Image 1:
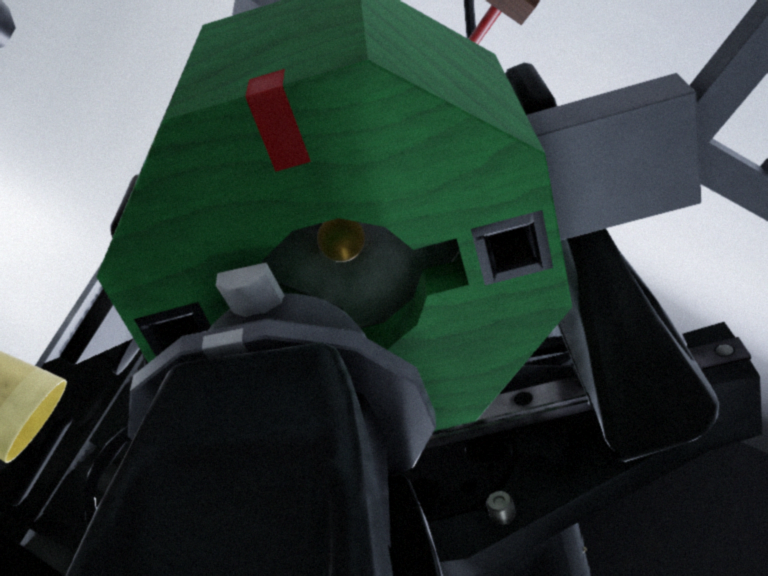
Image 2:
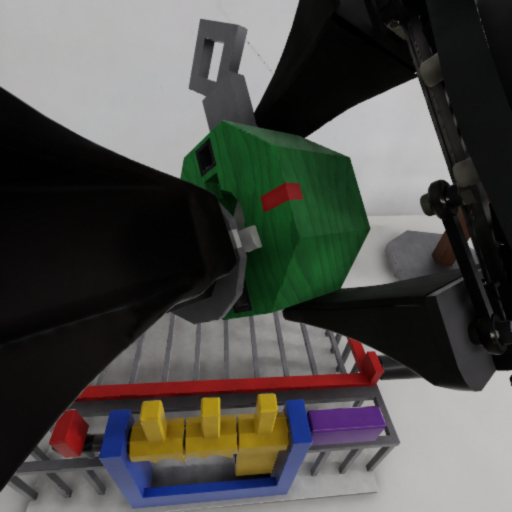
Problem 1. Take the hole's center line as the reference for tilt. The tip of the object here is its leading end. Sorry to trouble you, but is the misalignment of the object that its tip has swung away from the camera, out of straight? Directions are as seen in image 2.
Yes

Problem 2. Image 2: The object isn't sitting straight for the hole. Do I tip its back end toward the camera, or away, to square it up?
Away

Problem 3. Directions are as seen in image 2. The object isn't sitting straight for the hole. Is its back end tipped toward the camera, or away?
Toward

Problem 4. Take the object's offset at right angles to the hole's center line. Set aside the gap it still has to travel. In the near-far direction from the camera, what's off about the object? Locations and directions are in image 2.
It's too near the camera.

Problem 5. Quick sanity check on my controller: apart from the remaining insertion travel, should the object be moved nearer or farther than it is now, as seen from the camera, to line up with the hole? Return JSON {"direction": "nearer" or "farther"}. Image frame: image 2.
{"direction": "farther"}

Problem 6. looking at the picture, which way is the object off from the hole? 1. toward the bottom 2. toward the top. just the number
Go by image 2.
1

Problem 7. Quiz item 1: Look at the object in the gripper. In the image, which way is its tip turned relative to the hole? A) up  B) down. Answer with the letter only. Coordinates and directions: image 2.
A

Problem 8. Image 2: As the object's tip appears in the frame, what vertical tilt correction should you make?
Tip tilted down

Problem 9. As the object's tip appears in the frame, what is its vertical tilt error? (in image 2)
Tip tilted up
